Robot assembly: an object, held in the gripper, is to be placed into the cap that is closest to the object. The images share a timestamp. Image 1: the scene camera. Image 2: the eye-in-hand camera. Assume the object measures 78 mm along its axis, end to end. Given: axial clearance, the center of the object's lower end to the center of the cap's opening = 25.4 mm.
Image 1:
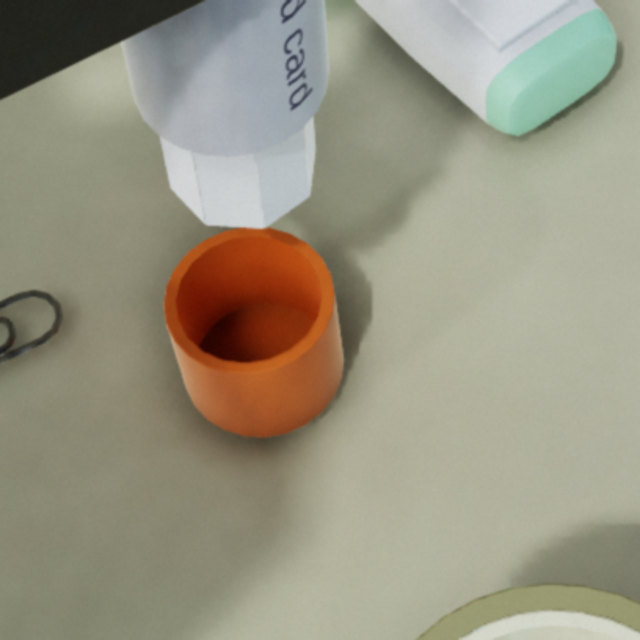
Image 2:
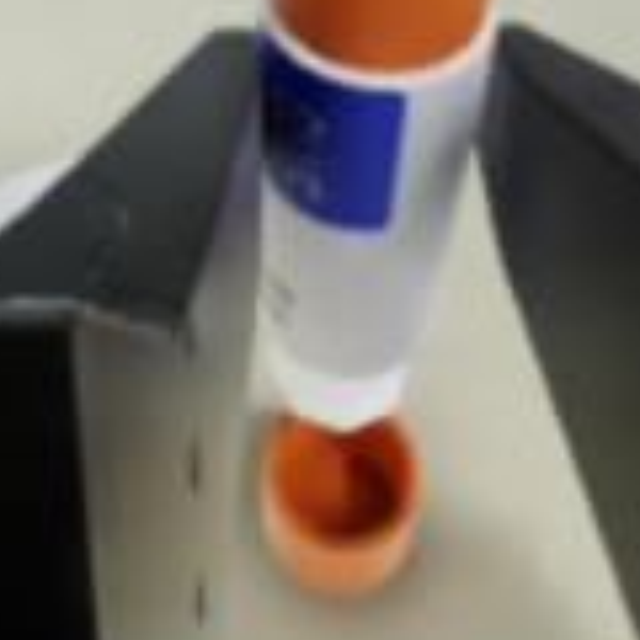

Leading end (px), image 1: (243, 168)
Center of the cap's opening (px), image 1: (248, 298)
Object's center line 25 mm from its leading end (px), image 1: (222, 23)
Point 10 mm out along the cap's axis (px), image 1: (239, 255)
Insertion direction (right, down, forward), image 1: [0.07, 0.47, 0.88]
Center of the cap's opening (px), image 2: (341, 467)
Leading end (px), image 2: (339, 364)
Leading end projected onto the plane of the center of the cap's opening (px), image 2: (332, 447)
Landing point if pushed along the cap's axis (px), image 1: (267, 285)
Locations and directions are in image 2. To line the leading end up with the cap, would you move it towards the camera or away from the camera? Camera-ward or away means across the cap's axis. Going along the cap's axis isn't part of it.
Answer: Towards
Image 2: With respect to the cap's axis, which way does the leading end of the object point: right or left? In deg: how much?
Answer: Left, 1°
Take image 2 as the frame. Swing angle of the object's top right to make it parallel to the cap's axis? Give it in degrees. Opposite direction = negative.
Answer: -1
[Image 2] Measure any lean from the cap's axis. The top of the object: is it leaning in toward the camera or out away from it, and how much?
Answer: Out away from the camera, 2 degrees
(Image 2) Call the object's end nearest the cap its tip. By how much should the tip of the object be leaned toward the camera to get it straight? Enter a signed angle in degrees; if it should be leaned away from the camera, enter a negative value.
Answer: -2°
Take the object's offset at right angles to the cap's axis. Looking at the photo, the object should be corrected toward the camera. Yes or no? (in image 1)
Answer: Yes
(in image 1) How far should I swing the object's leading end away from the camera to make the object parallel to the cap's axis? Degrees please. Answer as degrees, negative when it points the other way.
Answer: -1
